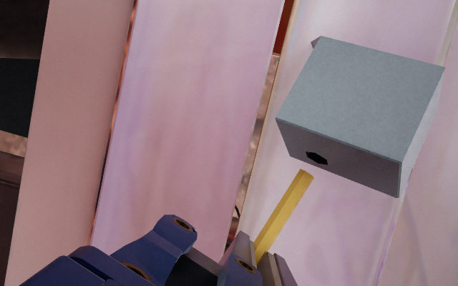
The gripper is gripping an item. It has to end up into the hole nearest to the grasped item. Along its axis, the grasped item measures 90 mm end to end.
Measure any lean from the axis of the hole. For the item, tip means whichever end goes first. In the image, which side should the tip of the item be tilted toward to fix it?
Left
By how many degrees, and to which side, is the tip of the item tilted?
5° to the right
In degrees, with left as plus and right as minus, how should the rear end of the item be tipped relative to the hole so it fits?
-5°
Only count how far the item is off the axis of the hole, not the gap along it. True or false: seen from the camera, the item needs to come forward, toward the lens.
True
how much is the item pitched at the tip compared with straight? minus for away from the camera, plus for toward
+11°
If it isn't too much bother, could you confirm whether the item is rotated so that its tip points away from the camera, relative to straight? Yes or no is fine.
No
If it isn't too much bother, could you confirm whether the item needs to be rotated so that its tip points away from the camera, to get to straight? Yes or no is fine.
Yes
